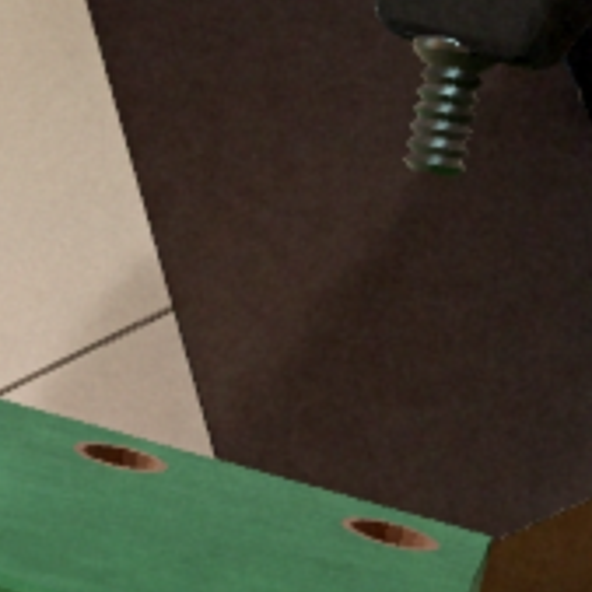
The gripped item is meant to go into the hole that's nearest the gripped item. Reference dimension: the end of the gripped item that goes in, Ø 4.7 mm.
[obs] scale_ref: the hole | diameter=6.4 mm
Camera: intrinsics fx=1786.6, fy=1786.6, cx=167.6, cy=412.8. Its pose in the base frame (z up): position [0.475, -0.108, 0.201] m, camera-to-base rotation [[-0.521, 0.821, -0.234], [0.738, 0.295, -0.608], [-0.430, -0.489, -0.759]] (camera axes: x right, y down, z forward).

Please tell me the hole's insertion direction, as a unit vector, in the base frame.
[0.85, 0.00, -0.52]
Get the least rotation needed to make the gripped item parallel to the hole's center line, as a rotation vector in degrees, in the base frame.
[-2, 0, -3]
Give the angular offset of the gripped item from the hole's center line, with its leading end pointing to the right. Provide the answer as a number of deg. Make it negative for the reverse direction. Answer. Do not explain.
3
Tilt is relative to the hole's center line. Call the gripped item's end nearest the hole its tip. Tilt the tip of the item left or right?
Left
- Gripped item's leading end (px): (433, 172)
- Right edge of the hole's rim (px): (430, 543)
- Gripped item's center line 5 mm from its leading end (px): (446, 107)
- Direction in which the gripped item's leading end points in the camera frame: [-0.17, 0.97, 0.16]
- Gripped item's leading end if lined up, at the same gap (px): (480, 182)
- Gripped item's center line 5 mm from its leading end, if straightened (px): (449, 107)
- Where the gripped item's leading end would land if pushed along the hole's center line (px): (343, 527)
